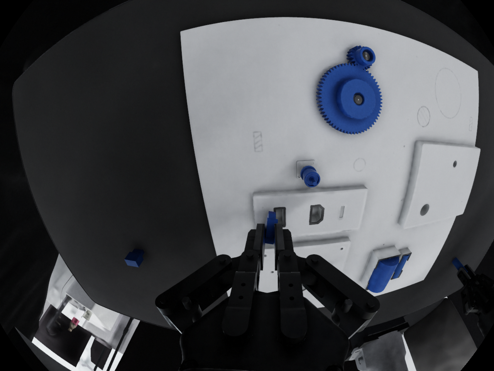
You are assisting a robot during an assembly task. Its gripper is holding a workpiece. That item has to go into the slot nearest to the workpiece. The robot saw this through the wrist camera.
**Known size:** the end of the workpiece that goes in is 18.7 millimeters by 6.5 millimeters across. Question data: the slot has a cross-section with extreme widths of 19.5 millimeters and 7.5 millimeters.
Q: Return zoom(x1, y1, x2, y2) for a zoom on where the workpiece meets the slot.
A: zoom(220, 180, 320, 280)
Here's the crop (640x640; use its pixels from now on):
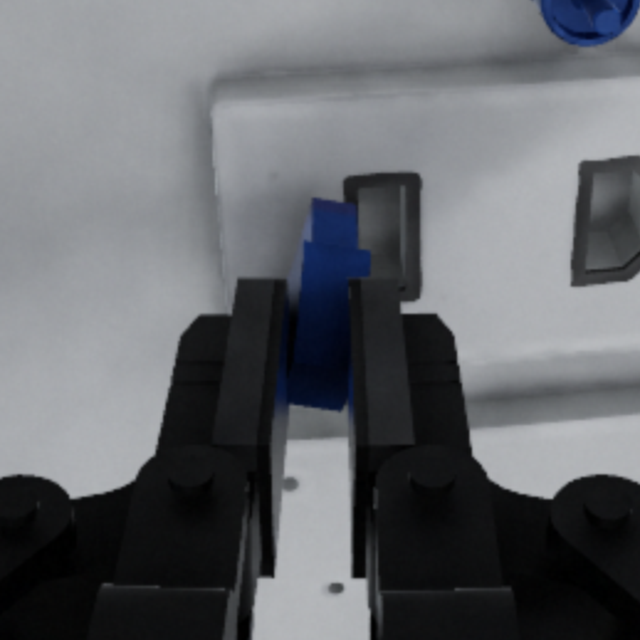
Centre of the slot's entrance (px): (382, 240)
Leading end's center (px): (320, 242)
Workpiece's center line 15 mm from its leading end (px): (319, 322)
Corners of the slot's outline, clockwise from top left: (357, 187), (407, 184), (406, 290), (359, 293)
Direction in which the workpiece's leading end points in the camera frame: [0.09, -0.63, 0.77]
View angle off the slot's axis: 34°
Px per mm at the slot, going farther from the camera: 5.4
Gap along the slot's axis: 5 mm
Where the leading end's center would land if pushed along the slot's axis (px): (319, 224)
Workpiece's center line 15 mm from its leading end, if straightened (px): (325, 302)
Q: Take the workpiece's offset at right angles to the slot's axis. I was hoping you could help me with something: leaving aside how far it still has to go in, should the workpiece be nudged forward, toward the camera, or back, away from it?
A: back
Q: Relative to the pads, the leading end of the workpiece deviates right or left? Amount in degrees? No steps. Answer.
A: 0°
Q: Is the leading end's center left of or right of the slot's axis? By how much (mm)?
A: 9 mm left
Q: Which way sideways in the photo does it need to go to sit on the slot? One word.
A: right
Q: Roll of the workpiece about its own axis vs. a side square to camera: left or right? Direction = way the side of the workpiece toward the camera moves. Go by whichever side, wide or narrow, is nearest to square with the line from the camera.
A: Right
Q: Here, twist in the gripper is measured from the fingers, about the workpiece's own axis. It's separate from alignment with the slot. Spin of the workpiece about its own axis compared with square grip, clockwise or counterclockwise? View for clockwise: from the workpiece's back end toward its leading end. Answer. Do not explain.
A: Clockwise
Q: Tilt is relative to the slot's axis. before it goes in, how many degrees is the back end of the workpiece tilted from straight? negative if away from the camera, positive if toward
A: -14°
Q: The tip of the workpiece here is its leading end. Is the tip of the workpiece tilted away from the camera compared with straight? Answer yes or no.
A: no
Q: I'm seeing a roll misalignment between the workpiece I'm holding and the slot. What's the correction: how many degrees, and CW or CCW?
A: 14° CCW
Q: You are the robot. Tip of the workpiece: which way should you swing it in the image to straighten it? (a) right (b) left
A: b
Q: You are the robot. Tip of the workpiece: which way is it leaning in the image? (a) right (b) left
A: a
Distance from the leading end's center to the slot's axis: 10 mm
